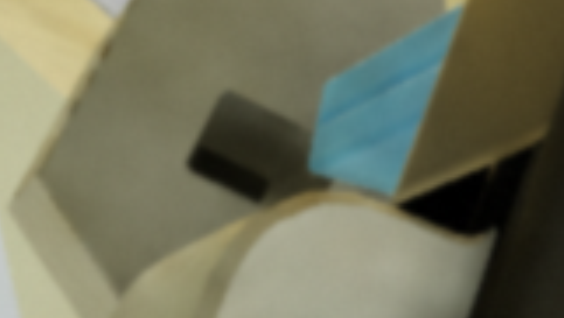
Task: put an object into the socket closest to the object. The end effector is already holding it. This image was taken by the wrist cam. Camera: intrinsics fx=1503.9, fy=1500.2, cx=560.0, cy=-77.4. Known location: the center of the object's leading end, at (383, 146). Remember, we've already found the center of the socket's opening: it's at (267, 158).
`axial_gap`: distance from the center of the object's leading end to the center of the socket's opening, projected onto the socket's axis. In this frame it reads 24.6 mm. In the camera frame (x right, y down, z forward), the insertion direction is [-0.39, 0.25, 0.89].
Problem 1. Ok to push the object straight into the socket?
No. Swing the object's tail end 9° left and 5° down in the image, pivoting on its leading end. Roll it 12° clockwise, as seen from its tail end. Move the object 4.5 mm left and 1.4 mm up in the image. Then guide it straight in.
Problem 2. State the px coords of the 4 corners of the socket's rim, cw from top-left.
(224, 87), (348, 148), (310, 229), (183, 167)
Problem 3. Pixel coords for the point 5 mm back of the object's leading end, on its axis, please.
(410, 134)
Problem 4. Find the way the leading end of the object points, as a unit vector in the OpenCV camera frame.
[-0.52, 0.32, 0.79]
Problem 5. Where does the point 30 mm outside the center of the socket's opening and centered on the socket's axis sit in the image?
(349, 118)
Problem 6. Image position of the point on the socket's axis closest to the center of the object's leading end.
(332, 126)
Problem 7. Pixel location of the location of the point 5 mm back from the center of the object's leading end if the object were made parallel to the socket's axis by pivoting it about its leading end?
(401, 139)
